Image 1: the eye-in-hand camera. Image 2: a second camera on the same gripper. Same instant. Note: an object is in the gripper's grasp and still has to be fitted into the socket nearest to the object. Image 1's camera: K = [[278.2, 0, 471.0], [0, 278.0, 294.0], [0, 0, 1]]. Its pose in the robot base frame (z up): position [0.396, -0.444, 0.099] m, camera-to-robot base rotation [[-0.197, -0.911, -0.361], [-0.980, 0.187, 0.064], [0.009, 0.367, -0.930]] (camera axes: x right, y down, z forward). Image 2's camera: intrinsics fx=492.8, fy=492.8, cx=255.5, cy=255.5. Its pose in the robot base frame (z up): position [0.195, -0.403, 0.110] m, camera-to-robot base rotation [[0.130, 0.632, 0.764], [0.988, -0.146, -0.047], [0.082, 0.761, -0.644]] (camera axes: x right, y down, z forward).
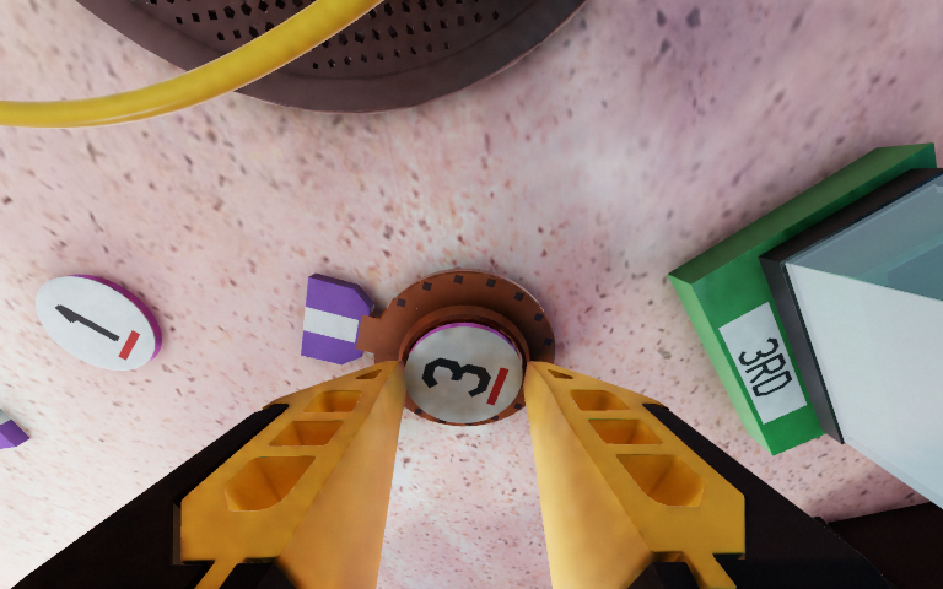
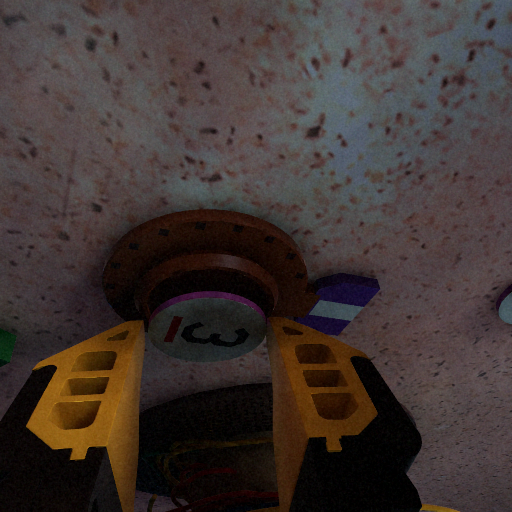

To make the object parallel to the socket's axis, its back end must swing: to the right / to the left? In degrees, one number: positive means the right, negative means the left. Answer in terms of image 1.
-1
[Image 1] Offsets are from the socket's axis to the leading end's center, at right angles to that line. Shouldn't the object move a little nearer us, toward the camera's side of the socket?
No
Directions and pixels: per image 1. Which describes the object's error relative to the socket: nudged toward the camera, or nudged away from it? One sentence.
It's nudged toward the camera.
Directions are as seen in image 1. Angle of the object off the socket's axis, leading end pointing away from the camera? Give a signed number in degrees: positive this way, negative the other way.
0
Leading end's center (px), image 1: (463, 372)
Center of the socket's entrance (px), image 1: (464, 370)
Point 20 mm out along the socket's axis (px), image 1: (463, 411)
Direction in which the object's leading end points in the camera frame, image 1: [-0.02, -0.37, 0.93]
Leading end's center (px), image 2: (208, 325)
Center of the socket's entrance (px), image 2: (207, 308)
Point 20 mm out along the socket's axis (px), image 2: (208, 360)
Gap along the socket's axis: 4.9 mm
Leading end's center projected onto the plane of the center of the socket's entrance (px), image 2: (207, 313)
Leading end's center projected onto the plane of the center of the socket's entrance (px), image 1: (463, 364)
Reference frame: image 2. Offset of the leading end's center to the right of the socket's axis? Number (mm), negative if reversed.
0.1
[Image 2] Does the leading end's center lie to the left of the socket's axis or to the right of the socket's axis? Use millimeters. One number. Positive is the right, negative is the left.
0.1
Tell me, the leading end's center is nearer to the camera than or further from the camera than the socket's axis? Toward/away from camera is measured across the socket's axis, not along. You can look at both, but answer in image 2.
Further
